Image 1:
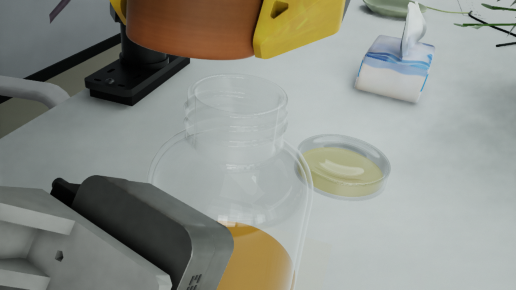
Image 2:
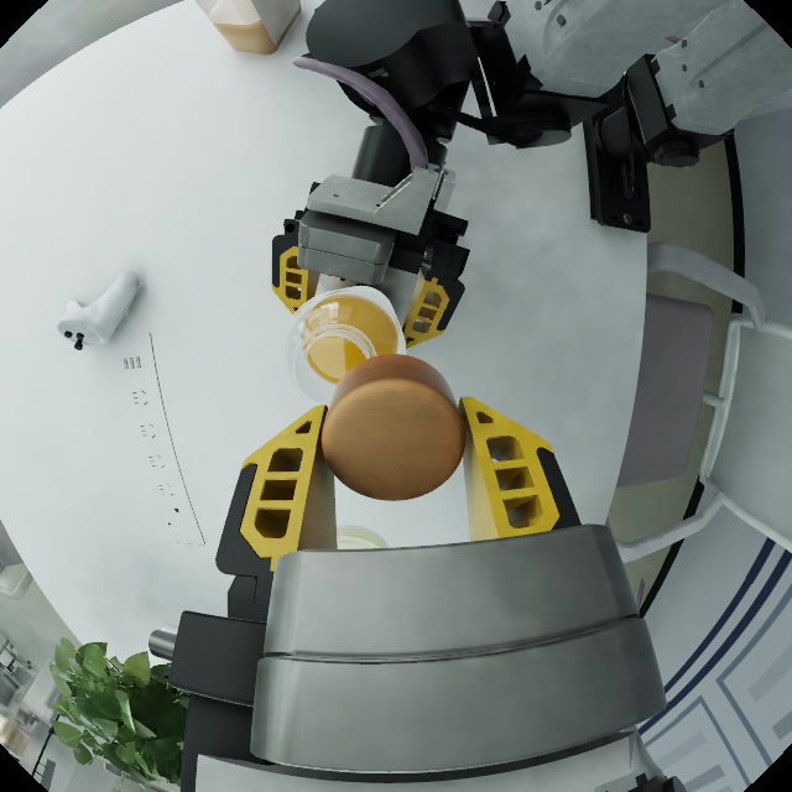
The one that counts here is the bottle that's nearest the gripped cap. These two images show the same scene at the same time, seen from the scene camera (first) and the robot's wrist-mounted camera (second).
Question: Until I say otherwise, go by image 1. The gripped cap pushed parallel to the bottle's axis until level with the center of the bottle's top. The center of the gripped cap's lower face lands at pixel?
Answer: (192, 65)

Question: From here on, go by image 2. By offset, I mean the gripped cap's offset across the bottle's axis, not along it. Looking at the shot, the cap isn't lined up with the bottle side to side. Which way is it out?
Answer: Right

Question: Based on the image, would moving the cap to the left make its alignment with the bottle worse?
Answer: No

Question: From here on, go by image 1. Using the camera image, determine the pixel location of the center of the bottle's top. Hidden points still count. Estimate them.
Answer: (238, 91)

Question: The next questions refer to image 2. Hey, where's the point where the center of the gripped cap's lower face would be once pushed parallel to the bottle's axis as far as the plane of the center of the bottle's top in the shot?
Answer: (392, 404)

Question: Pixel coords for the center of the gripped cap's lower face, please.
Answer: (392, 411)

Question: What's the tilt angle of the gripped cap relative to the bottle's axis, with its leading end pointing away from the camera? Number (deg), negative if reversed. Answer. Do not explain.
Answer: -8

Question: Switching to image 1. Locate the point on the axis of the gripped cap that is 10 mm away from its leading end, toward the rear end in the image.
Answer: (196, 16)

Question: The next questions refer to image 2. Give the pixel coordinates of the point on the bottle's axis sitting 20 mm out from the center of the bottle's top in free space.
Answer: (325, 386)

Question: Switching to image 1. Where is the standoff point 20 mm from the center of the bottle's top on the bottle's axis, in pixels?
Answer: (242, 36)

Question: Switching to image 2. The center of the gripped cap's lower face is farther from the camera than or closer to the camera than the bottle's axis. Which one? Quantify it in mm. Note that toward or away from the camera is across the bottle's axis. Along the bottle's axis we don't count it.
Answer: Farther, 9.1 mm

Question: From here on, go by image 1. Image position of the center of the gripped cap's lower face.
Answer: (193, 43)

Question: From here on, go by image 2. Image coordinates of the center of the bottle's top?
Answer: (332, 372)

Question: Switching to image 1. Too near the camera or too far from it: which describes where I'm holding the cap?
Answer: Too far from it.

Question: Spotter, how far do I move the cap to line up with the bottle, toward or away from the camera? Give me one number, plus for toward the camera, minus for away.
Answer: +22.2 mm
